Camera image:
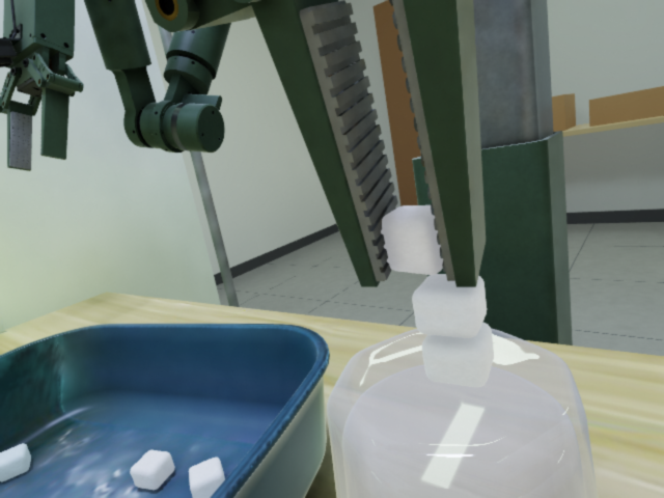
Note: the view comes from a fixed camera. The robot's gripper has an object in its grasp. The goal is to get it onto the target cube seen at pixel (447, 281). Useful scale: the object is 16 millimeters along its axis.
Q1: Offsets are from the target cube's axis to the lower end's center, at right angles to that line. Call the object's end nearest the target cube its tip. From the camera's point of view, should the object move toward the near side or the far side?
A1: Toward the near side.

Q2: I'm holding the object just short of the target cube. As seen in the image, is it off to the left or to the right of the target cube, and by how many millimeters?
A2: To the left, 6.2 mm

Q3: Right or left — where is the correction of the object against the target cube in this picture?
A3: Right

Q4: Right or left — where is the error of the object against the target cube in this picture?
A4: Left

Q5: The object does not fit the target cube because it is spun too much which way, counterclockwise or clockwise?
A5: clockwise

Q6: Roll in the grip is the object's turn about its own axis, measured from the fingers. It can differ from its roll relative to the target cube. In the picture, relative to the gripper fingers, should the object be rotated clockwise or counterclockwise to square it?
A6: It should be rotated counterclockwise.

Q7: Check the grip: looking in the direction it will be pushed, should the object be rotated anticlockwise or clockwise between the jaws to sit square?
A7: It should be rotated anticlockwise between the jaws.

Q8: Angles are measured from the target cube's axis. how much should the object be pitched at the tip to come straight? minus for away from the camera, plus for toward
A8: +7°

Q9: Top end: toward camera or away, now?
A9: toward

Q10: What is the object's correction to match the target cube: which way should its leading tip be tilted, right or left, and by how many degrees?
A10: Left, 2 degrees
